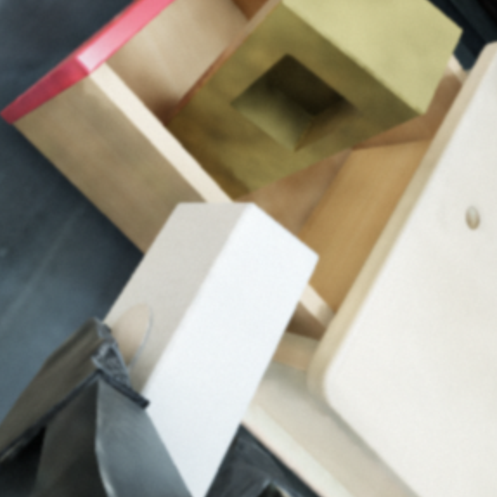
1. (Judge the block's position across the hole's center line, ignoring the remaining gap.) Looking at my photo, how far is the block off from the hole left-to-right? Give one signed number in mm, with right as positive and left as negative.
+5 mm
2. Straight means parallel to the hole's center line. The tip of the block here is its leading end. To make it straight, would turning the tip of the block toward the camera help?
No
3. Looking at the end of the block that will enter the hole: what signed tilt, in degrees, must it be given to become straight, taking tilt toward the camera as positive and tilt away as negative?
-3°
